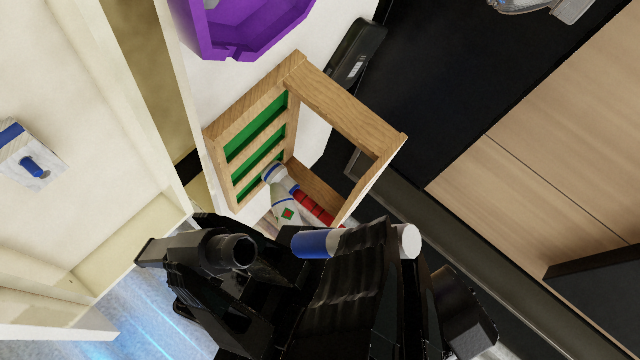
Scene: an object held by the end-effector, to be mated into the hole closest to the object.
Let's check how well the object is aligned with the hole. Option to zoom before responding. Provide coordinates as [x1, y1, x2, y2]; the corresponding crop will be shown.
[190, 180, 360, 350]
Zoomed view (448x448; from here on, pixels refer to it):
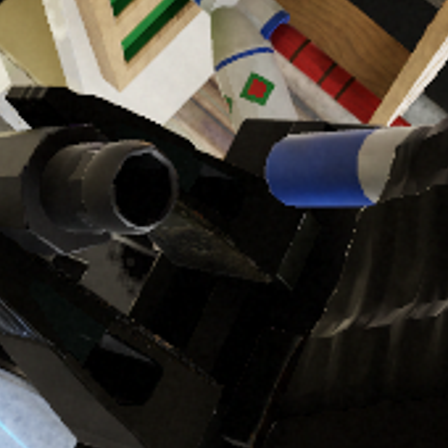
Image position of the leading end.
[288, 170]
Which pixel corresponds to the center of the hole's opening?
[144, 186]
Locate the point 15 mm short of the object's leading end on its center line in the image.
[372, 167]
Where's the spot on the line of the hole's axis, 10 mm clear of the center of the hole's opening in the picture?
[184, 186]
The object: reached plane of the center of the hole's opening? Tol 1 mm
No
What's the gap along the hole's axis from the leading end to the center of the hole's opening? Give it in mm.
35 mm
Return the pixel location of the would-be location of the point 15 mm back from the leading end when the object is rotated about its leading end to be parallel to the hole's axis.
[374, 167]
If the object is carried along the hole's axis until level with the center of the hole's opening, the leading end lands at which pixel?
[133, 176]
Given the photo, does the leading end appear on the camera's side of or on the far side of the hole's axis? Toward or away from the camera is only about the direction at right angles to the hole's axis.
Camera's side
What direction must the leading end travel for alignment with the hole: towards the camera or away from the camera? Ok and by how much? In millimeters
Away, 2 mm
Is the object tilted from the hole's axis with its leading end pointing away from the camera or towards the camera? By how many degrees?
Away, 1°
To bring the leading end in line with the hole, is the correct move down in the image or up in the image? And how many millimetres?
Down, 2 mm
